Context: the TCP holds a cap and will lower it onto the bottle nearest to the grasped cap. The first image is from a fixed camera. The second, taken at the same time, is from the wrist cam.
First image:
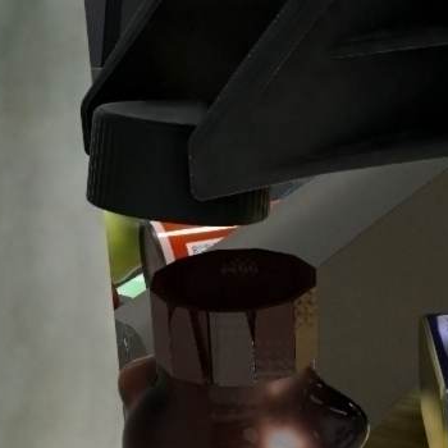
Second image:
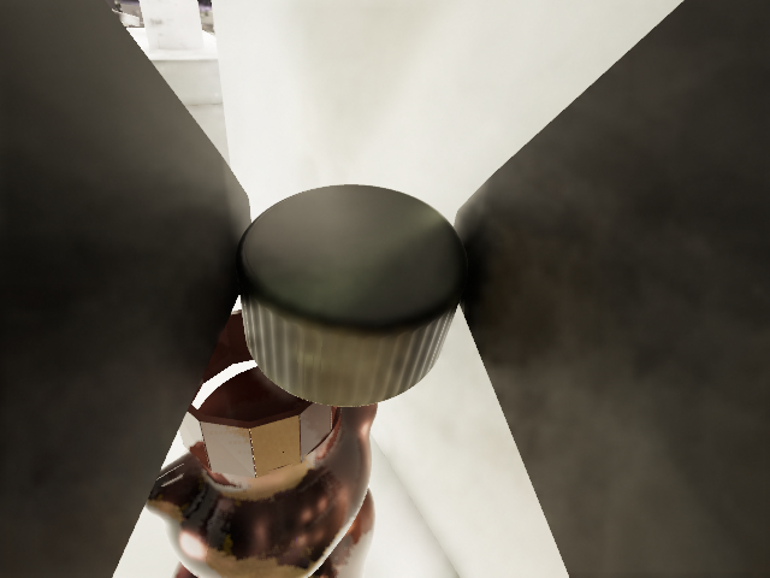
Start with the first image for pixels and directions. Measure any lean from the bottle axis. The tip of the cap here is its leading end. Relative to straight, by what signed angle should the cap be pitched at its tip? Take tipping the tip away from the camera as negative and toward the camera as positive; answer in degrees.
-6°
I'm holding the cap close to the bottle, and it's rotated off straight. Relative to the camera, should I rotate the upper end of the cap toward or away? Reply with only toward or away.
toward
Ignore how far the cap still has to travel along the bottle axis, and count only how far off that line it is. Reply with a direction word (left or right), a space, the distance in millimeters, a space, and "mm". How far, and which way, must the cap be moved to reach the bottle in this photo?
right 11 mm
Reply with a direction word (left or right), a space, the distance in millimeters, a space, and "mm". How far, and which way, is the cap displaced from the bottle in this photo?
left 11 mm
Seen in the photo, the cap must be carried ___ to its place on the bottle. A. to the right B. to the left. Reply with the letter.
A
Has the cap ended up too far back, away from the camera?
Yes
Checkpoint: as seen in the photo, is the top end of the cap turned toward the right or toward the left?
right
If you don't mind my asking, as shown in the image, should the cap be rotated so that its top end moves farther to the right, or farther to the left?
Its top end should move 9° farther to the left.
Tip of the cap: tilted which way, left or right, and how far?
9° to the left
